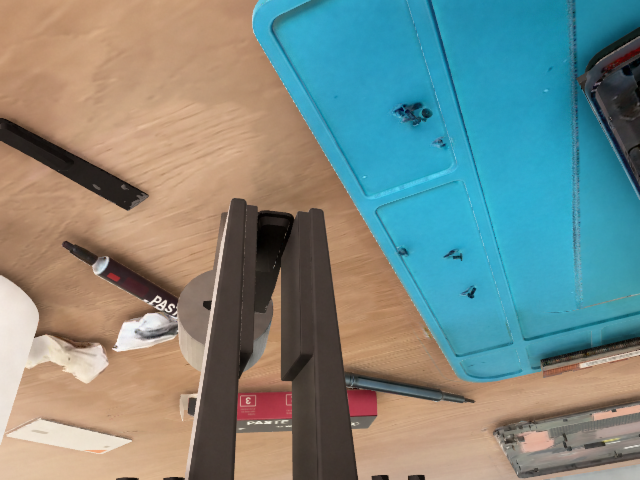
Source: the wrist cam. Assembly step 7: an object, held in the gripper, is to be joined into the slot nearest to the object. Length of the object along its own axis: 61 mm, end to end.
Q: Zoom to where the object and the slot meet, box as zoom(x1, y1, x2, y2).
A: zoom(110, 180, 340, 410)
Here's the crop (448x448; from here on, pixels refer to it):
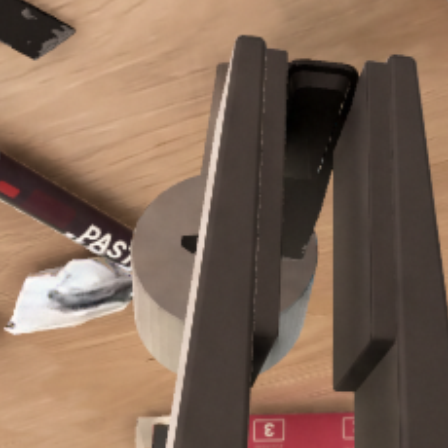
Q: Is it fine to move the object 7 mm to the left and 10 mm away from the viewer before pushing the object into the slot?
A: Not yet. Tilt the object's rear end 5° to the left and 4° away from the viewer, pivoting on its leading end. Then make that move, and push it straight in.
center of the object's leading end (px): (261, 260)
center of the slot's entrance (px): (226, 245)
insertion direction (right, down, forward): [-0.18, 0.62, 0.76]
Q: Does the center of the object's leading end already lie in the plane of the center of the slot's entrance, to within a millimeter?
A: no
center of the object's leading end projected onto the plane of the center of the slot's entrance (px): (256, 294)
